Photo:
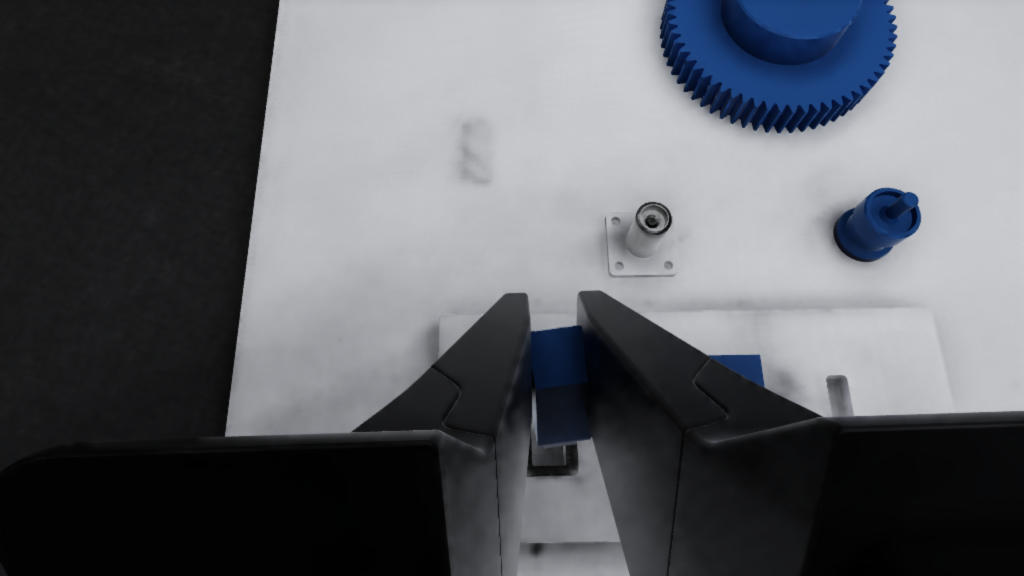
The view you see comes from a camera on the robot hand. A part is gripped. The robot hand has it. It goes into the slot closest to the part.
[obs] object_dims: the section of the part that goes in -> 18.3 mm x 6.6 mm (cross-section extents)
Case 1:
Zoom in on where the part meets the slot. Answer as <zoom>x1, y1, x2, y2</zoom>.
<zoom>450, 290, 670, 510</zoom>
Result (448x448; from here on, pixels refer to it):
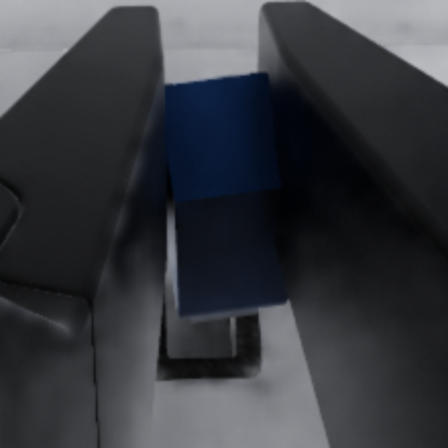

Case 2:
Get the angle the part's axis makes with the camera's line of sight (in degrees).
15.3

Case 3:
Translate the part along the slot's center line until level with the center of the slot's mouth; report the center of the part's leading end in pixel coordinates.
(199,246)

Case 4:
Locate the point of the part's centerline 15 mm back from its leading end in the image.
(215,178)

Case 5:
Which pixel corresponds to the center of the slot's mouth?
(199,266)

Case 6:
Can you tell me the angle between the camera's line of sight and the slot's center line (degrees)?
7.0

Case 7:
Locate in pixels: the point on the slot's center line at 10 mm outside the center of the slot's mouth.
(204,255)

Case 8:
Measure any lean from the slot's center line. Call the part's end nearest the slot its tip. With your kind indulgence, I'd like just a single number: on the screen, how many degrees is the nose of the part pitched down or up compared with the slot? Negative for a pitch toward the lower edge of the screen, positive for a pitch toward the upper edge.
-6.9°

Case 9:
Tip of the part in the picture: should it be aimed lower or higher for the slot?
higher

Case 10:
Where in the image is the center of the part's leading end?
(208,224)

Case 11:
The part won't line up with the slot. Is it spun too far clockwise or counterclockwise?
It's spun 6.8° too far counterclockwise.

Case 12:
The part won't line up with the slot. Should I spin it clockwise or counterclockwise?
Spin it 6.8° clockwise.

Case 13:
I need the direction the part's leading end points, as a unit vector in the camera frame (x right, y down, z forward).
[0.02, 0.43, 0.90]

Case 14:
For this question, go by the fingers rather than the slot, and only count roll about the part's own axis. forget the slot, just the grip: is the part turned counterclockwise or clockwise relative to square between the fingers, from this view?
counterclockwise

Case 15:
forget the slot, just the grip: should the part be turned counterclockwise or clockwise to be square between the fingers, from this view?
clockwise

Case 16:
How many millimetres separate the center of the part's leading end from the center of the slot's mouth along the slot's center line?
Unclear when looking along the axis: probably 4 to 19 mm. A side view would settle it.

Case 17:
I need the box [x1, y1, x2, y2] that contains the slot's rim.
[162, 177, 238, 359]

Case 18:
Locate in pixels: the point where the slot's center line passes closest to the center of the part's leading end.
(207,246)

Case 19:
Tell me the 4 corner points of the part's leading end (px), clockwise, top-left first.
(161,140), (226,131), (258,313), (189,323)

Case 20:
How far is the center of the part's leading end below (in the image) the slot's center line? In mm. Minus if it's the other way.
-2.1

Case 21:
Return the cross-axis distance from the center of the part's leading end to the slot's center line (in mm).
2.1
